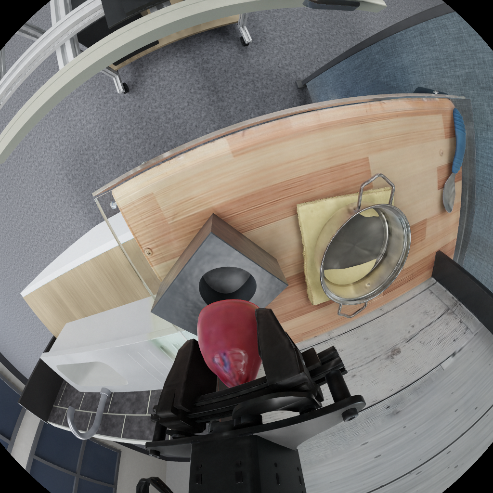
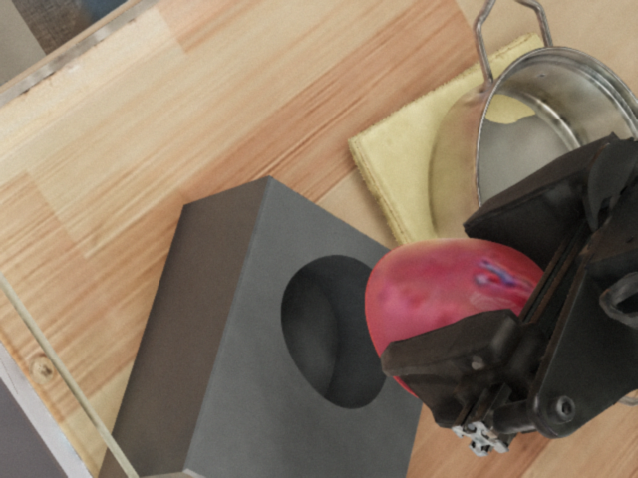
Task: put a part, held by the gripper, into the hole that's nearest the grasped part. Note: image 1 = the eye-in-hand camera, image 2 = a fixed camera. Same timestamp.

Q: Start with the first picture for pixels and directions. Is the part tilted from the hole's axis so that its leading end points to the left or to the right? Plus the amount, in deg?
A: 0°

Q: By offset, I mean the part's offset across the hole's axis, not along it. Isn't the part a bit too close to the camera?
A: No

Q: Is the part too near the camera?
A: No

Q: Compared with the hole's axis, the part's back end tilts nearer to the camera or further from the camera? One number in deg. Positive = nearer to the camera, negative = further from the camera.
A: -1
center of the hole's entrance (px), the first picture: (227, 291)
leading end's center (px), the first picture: (230, 324)
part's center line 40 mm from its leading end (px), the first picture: (236, 380)
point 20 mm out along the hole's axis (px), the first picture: (228, 309)
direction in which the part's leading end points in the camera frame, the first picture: [-0.11, -0.45, 0.88]
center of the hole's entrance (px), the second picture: (342, 330)
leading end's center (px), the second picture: (423, 321)
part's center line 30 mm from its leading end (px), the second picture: (506, 306)
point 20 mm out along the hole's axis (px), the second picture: (389, 320)
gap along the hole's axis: 32 mm
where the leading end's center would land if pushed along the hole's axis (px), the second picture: (346, 337)
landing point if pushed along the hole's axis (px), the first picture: (228, 293)

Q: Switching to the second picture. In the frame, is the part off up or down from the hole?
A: down

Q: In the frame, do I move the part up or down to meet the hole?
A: up
